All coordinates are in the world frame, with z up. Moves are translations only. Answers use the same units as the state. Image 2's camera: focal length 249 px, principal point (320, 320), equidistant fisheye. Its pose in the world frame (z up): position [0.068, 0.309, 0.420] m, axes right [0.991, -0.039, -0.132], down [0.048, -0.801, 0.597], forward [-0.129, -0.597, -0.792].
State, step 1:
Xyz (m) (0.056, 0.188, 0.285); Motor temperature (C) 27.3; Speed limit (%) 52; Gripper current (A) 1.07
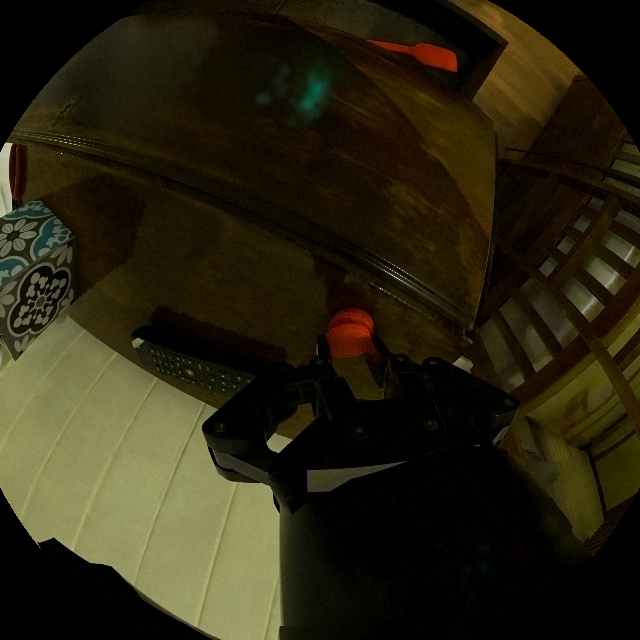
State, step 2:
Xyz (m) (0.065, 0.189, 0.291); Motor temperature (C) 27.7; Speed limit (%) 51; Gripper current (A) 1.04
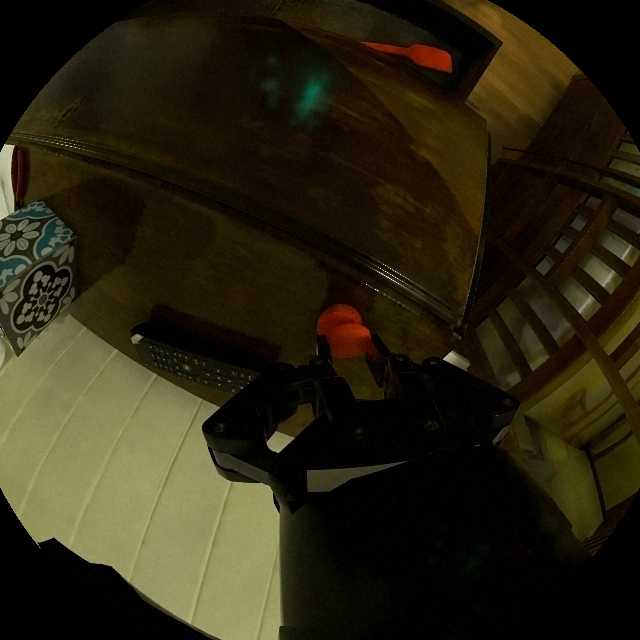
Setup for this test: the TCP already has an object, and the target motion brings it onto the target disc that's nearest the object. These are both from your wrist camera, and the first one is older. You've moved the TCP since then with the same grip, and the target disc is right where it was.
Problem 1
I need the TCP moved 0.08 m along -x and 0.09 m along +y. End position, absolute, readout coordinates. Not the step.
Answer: (-0.015, 0.279, 0.291)
